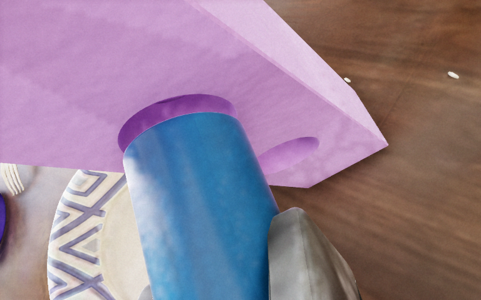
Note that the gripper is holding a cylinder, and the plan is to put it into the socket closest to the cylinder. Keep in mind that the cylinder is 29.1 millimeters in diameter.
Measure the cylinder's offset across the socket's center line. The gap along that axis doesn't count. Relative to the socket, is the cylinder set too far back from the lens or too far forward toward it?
Too far forward toward the lens, 4.7 mm.
